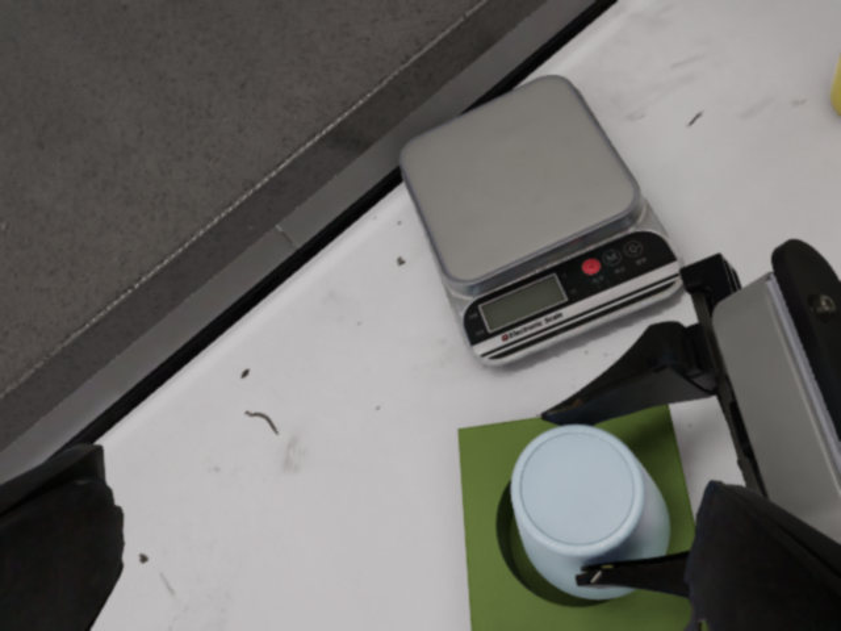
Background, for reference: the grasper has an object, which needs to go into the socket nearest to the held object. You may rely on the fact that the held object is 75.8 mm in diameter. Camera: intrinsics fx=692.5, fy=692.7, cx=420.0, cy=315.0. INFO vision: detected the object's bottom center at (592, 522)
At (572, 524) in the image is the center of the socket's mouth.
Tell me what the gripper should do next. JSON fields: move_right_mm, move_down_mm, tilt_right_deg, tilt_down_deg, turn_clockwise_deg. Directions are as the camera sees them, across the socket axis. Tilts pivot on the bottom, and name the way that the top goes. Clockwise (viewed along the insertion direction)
{"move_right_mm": -10.5, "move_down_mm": 0.2, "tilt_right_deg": -1, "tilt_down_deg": 0, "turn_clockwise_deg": 0}

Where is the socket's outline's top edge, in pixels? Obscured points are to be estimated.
(564, 448)

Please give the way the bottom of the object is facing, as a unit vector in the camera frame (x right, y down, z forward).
[0.30, 0.44, 0.85]

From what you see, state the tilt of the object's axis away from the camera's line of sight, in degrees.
11

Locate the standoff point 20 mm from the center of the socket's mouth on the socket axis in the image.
(566, 516)

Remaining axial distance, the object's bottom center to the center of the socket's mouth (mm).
Hard to tell from nearly end-on: probably 0 to 26 mm. A side view would help.

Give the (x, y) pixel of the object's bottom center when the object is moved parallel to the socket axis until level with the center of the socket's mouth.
(592, 522)

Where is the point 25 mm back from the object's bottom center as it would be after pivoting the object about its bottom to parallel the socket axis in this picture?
(586, 512)
